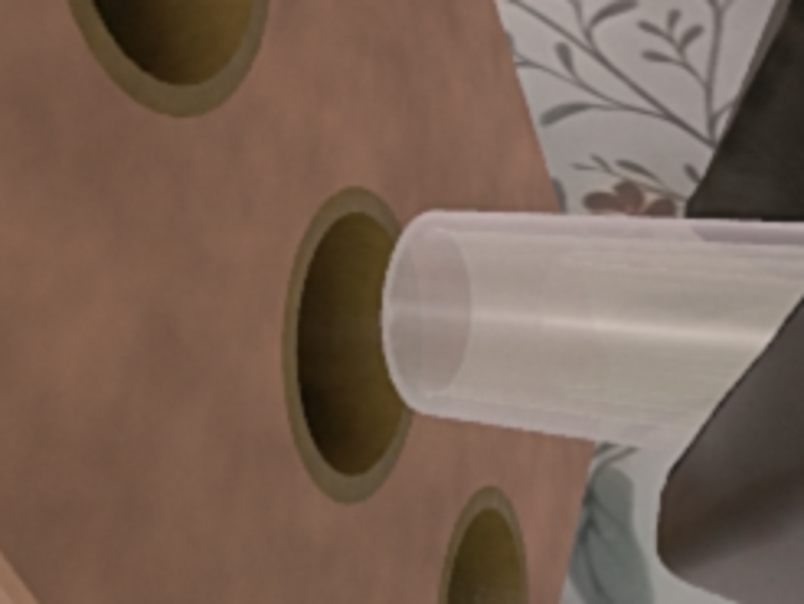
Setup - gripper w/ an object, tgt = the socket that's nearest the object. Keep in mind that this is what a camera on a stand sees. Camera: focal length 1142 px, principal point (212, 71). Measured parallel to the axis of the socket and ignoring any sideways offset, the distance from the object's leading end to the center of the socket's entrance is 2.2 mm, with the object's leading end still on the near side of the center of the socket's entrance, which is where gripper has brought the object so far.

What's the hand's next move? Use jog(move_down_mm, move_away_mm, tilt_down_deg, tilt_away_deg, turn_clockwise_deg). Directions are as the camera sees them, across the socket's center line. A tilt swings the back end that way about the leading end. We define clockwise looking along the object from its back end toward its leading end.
jog(2.4, -7.8, -2, 6, 0)
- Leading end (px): (432, 310)
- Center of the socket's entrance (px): (359, 341)
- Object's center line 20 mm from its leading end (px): (708, 335)
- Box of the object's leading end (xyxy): [380, 210, 478, 413]
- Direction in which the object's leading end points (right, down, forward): [-0.77, 0.05, 0.63]
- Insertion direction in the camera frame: [-0.83, 0.07, 0.55]
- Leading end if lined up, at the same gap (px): (387, 342)
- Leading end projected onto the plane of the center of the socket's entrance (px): (406, 309)
